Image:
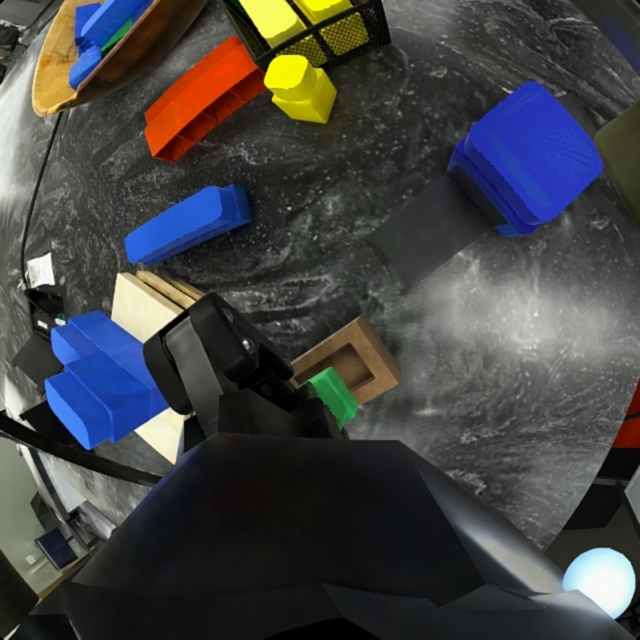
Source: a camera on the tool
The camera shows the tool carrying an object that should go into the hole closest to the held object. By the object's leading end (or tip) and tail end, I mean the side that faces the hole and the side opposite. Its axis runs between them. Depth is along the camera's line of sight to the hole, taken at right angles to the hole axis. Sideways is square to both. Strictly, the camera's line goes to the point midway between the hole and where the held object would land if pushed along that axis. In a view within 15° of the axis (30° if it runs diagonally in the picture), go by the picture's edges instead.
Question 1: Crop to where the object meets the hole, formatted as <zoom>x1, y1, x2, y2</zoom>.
<zoom>190, 310, 370, 490</zoom>
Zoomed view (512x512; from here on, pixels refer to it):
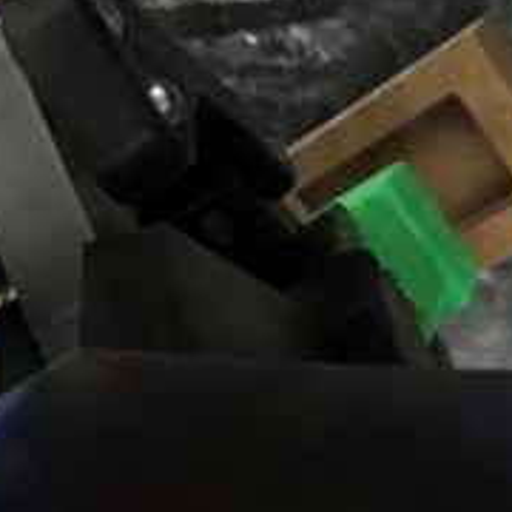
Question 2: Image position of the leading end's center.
[333, 278]
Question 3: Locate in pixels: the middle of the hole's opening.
[392, 203]
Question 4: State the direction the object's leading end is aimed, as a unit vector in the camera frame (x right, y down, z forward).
[0.22, -0.15, 0.96]
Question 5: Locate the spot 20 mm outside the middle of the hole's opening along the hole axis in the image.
[367, 236]
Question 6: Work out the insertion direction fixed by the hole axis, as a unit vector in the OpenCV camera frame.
[0.31, -0.21, 0.93]
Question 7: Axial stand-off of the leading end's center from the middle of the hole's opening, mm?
29 mm
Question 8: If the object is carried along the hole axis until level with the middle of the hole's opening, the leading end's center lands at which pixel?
[371, 228]
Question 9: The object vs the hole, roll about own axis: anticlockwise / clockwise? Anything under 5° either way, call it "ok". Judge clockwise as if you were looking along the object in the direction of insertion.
ok
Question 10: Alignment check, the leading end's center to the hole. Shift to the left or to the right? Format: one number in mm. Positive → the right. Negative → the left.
1
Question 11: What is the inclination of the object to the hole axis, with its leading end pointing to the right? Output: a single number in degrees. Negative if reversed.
-2
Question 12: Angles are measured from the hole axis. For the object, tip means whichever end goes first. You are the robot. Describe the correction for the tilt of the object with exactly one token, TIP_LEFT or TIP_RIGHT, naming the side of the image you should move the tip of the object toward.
TIP_RIGHT
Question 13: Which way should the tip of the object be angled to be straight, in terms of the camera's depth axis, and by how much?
Toward the camera, 6°
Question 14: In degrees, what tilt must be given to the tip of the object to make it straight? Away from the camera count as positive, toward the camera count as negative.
-6°
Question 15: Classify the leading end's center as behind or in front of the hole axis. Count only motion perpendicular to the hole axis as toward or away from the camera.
Behind
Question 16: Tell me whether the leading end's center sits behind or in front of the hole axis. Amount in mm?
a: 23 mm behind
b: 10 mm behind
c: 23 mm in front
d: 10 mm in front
b
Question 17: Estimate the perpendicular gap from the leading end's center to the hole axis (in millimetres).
10
